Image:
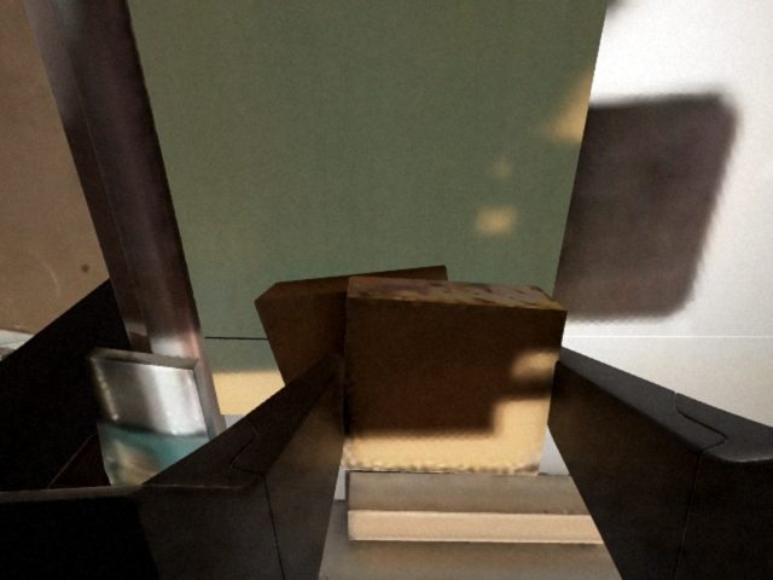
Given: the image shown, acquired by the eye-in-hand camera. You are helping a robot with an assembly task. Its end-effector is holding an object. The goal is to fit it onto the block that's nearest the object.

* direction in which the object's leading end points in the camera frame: [0.02, -0.44, 0.90]

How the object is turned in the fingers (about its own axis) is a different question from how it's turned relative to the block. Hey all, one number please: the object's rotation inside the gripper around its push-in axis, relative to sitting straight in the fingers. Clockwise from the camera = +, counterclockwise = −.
7°

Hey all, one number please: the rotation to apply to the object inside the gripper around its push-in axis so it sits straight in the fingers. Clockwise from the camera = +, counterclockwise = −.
-7°
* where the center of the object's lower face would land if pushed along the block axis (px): [436, 353]
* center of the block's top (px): [365, 365]
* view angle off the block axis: 37 deg

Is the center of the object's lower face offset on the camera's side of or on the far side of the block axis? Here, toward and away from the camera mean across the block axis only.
camera's side

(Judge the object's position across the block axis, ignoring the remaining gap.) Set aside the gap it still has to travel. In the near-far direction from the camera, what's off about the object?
It's too near the camera.

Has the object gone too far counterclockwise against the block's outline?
No

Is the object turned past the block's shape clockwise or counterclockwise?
clockwise

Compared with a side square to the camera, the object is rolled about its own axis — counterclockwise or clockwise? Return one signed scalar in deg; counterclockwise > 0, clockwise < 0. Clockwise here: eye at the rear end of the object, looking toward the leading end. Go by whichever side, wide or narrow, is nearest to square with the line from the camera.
-13
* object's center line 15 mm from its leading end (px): [442, 400]
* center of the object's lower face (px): [437, 360]
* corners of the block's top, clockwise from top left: [251, 302], [442, 269], [465, 420], [303, 442]
